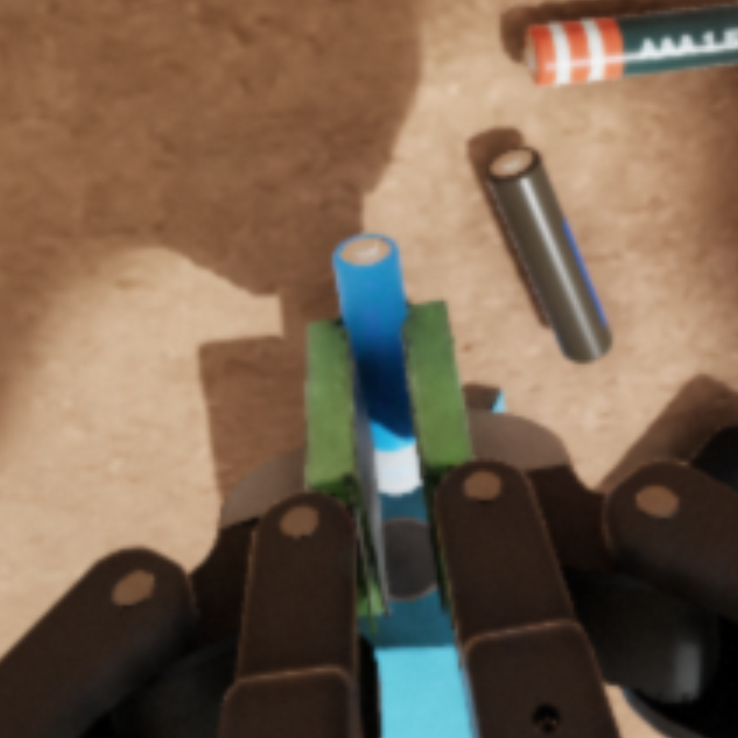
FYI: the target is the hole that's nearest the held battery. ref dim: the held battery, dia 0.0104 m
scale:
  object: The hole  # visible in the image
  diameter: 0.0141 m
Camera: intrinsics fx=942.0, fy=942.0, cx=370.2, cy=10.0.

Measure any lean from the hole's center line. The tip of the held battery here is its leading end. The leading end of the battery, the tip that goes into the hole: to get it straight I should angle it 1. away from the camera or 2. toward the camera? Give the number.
1

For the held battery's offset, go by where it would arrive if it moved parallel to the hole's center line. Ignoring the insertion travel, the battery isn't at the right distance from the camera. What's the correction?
Bring it closer to the camera.

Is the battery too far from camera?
Yes

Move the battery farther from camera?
No

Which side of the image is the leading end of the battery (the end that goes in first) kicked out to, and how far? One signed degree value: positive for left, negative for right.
-4°
